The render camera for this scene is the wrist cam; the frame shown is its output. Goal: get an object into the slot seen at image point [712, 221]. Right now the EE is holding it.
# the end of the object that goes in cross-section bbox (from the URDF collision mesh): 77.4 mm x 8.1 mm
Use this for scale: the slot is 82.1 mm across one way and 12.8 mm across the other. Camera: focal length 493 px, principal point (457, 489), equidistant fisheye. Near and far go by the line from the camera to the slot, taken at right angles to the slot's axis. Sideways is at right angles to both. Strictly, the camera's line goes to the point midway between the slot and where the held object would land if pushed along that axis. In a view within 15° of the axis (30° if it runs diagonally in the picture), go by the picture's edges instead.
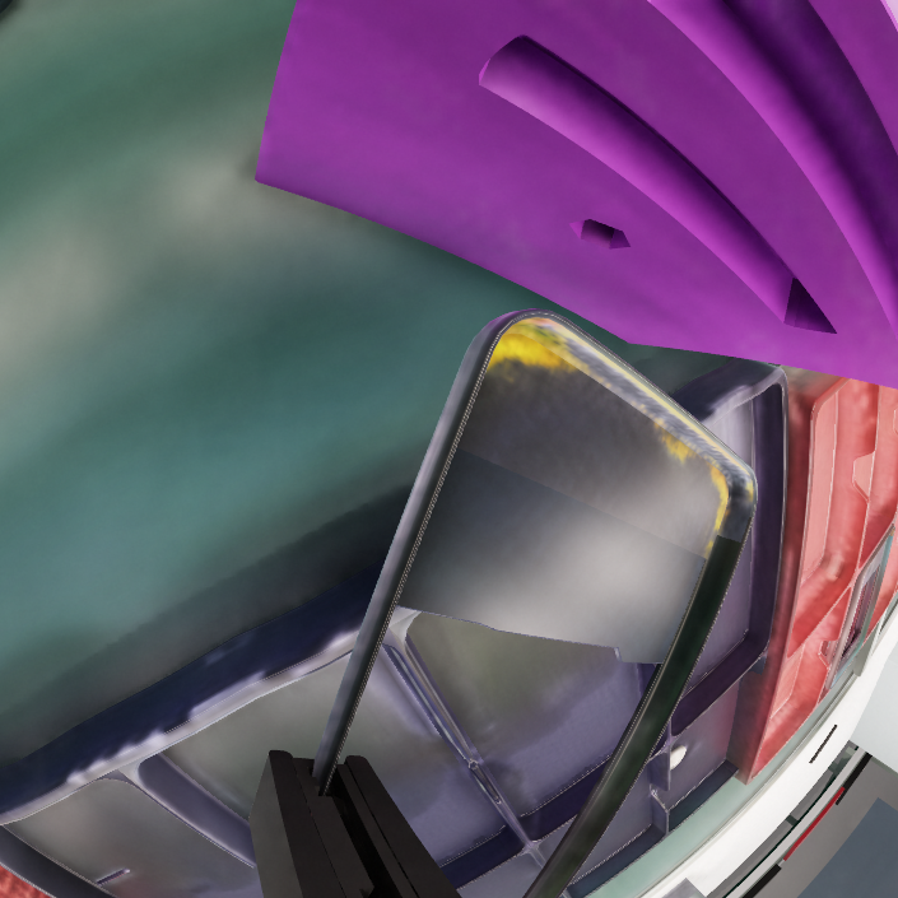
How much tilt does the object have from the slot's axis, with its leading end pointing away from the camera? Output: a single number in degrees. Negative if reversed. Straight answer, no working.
10

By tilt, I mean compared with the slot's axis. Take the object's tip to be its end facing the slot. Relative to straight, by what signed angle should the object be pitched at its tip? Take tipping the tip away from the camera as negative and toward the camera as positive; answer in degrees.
+10°

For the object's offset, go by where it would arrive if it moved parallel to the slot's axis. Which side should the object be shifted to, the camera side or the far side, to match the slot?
The camera side, 15.9 mm.

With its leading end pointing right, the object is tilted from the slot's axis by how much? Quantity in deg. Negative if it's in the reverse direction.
-1
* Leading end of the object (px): (666, 404)
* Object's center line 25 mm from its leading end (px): (620, 539)
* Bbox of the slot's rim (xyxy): [488, 37, 832, 331]
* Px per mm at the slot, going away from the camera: 2.9
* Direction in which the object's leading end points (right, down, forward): [0.36, -0.93, -0.01]

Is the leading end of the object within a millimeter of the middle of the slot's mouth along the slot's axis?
No
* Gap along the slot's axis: 28.3 mm
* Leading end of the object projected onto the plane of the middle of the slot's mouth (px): (706, 260)
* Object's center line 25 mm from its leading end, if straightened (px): (619, 537)
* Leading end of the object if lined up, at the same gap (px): (667, 390)
